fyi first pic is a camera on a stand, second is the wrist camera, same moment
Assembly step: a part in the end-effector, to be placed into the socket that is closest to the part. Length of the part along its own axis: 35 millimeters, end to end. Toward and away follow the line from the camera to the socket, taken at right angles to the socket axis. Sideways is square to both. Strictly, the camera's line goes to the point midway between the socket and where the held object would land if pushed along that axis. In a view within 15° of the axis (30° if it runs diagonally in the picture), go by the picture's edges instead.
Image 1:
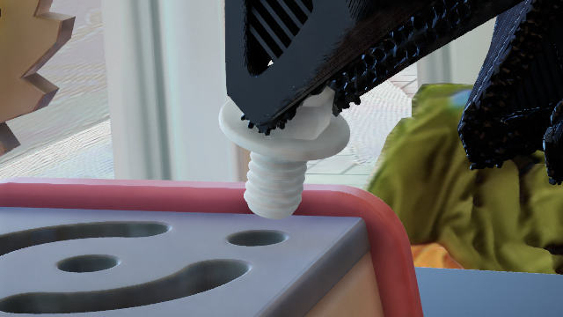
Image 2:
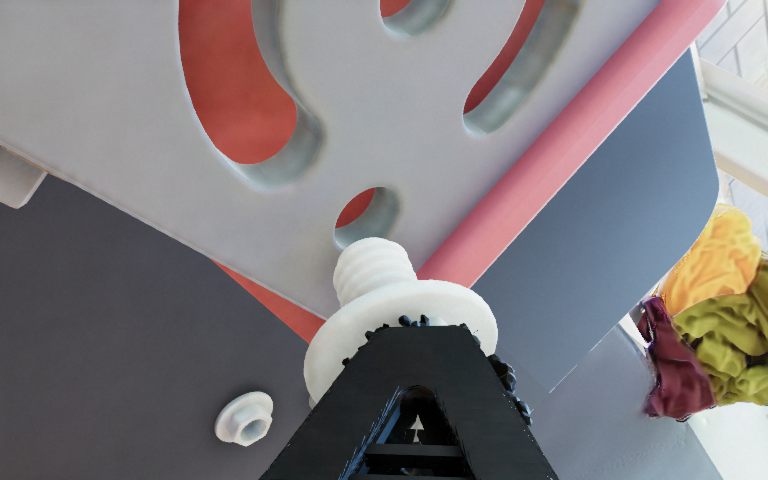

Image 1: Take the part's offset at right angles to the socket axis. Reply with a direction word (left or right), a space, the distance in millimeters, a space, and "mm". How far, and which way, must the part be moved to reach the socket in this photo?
left 4.2 mm
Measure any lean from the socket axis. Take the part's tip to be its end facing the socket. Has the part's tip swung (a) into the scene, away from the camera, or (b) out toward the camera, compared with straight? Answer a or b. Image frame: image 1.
a
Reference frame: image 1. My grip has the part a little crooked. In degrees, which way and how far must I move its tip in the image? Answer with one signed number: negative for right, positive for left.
-11°
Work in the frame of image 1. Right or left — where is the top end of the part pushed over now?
It is pushed over to the right.
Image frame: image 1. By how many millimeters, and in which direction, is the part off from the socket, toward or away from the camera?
4.5 mm toward the camera
